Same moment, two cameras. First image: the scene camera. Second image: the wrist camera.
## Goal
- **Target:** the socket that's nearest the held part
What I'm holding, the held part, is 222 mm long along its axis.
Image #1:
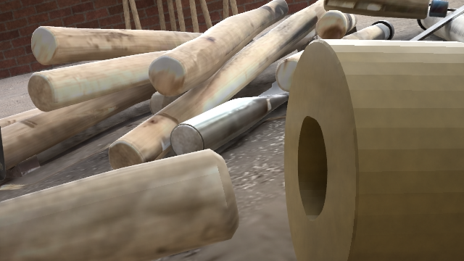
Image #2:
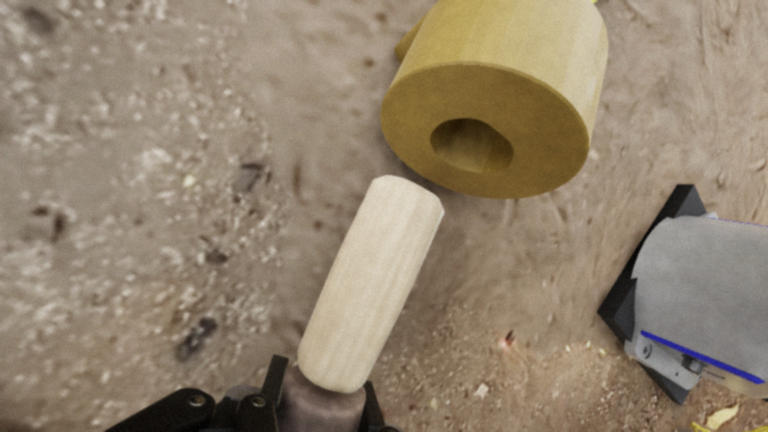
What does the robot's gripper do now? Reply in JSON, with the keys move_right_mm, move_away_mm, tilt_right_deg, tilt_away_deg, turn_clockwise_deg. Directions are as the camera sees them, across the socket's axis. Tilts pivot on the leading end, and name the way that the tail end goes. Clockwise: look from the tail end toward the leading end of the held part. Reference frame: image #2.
{"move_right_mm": 20.2, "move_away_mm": -4.3, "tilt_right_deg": 0, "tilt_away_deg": -14, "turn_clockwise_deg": 0}
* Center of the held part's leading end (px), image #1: [231, 189]
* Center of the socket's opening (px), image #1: [310, 166]
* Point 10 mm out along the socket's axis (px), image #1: [284, 167]
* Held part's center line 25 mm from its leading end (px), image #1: [171, 205]
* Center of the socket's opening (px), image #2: [469, 148]
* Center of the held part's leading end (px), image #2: [409, 187]
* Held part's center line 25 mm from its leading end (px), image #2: [390, 235]
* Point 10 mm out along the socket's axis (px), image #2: [463, 165]
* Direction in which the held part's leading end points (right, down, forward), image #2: [0.37, -0.93, 0.07]
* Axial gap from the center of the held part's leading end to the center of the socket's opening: 28.4 mm
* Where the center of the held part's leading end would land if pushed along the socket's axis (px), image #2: [429, 140]
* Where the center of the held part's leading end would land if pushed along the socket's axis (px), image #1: [299, 188]
